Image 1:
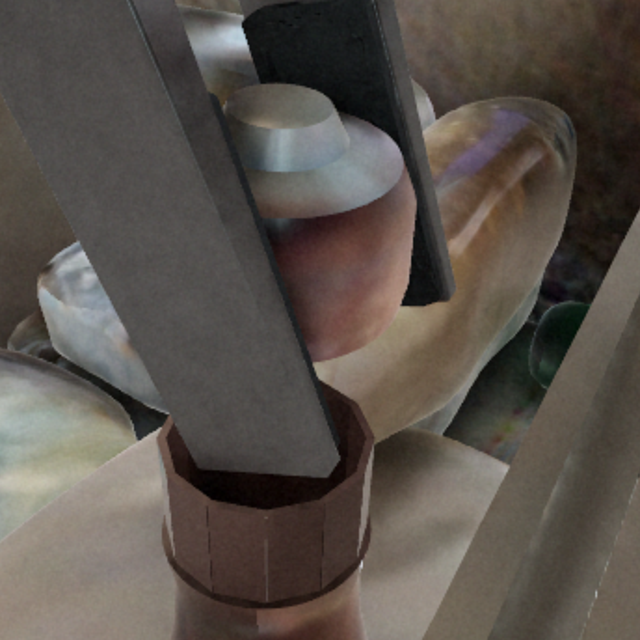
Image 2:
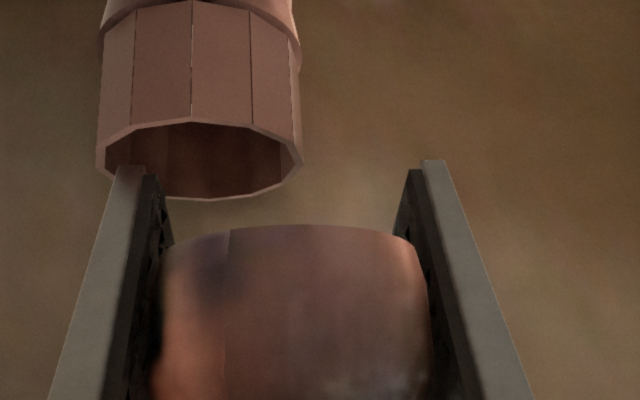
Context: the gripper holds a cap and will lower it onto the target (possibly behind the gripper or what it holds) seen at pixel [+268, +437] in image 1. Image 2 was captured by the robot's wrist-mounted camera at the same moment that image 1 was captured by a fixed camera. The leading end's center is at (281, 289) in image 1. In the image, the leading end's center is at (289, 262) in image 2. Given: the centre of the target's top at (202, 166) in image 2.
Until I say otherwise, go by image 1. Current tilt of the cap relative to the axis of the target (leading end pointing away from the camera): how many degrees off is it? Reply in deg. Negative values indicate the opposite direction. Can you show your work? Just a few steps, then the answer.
If it were straight, the cap would be seen about 57° from end-on
It's seen about 56° from end-on
Its tail end leans 57 - 56 = 1° nearer to the camera, so its leading end points further from the camera
=> 1
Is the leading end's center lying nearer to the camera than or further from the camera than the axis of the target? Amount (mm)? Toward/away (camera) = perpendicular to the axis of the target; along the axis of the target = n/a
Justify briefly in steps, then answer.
Image 1: leading end at (281, 289), target at (268, 437)
Image 2: leading end at (289, 262), target at (202, 166)
Let g be the gap along the axis, d the offset away from image 1's camera, and s the offset to the right in image 1
s ≈ 2.2 mm
In image 1 it looks 23.5 mm out along the axis: 0.74 g + 0.67 d - 0.01 s = 23.5
In image 2 it looks 14.4 mm out along the axis: 0.92 g - 0.23 d + 0.33 s = 14.4
Solving: g = 18.5 mm, d = 14.6 mm
=> 14.6 mm further
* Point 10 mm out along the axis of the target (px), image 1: (267, 388)
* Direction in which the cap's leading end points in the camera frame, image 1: [-0.08, 0.74, 0.67]
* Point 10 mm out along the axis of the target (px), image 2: (202, 222)
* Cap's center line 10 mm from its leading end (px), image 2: (290, 329)
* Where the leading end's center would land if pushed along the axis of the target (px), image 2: (283, 151)
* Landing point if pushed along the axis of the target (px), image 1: (281, 380)
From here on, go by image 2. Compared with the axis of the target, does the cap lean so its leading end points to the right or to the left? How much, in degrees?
1° right
